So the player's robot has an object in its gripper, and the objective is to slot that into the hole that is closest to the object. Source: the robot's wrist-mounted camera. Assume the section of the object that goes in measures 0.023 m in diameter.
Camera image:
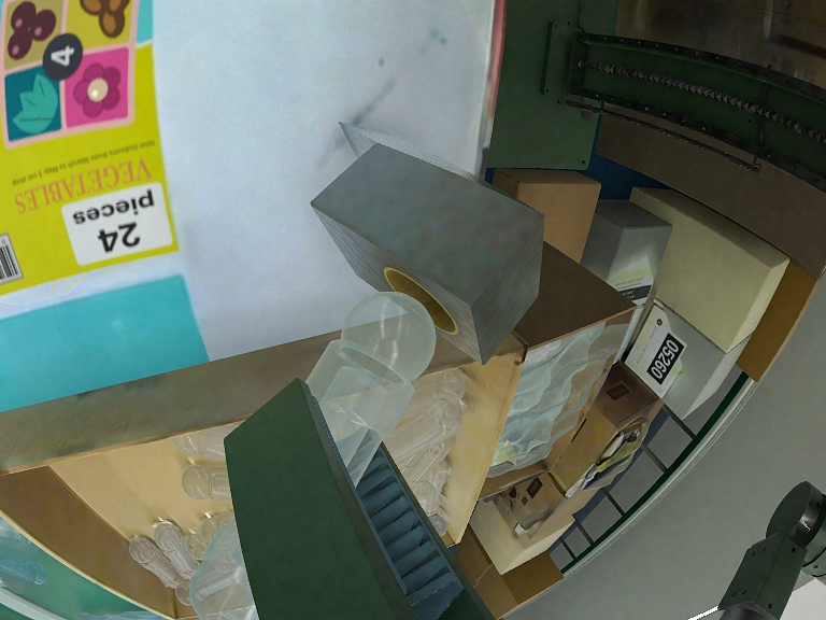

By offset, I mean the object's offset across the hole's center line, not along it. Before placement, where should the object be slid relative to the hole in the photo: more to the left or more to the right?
It should be slid more to the right.
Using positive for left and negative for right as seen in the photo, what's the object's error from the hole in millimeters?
+1.9 mm
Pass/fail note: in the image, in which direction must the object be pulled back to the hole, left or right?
Right
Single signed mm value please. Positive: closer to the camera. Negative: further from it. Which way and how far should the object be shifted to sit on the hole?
-3.1
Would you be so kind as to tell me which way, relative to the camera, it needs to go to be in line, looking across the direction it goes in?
Away from the camera
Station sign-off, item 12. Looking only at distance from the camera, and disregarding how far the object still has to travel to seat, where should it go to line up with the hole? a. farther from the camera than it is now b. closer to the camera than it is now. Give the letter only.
a
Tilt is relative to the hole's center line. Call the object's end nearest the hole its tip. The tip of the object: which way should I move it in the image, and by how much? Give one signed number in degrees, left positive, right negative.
-10.6°
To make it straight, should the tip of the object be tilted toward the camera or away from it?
The tip should be tilted 10.4° toward the camera.
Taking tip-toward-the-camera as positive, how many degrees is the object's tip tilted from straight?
-10.4 degrees
